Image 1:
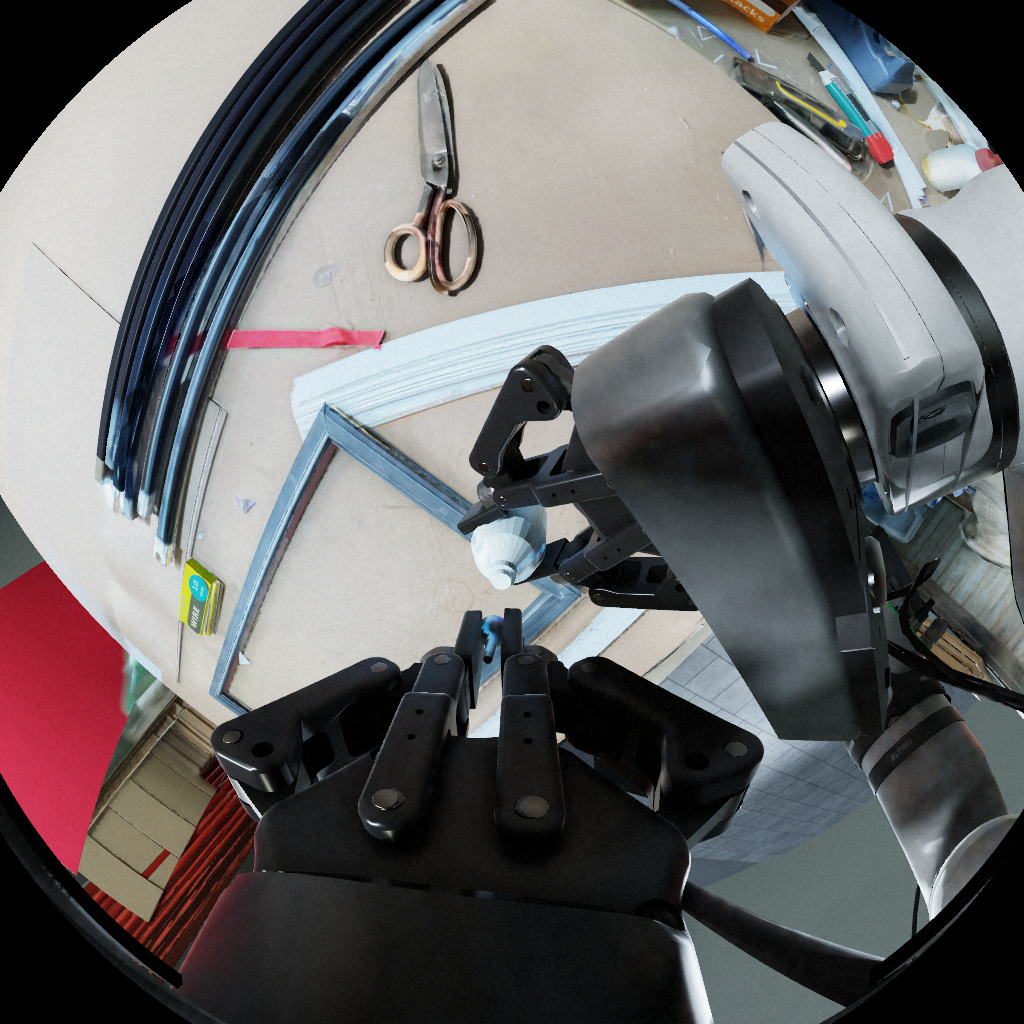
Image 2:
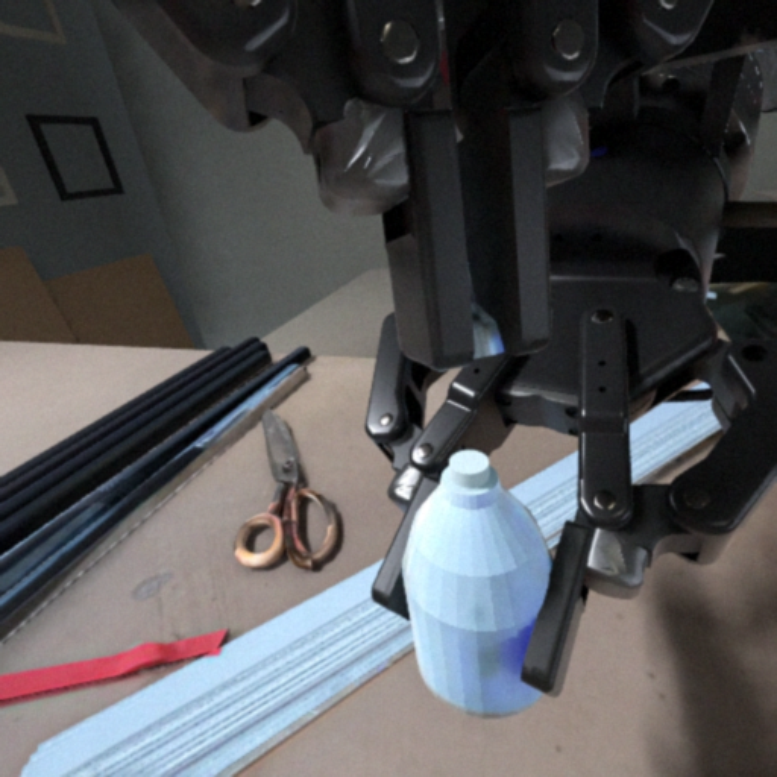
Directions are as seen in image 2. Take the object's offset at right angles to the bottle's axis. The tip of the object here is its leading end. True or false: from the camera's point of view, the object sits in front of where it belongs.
True
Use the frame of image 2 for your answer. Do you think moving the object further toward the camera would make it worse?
Yes
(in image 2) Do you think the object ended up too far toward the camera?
Yes
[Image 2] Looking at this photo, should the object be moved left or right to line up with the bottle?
It should be moved left.
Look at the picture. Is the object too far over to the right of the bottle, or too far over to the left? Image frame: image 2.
right
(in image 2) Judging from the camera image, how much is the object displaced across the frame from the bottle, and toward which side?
1 mm toward the right
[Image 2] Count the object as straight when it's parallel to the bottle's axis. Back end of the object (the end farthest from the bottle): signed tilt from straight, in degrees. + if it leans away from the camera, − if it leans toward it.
21°
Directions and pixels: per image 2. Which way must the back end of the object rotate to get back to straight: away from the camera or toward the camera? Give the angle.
Toward the camera, 21°
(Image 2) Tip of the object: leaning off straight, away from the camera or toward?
Toward
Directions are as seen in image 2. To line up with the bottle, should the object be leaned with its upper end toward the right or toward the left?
Its upper end should be leaned toward the right.
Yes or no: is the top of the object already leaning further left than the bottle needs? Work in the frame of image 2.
yes
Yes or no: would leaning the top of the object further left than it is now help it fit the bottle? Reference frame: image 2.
no
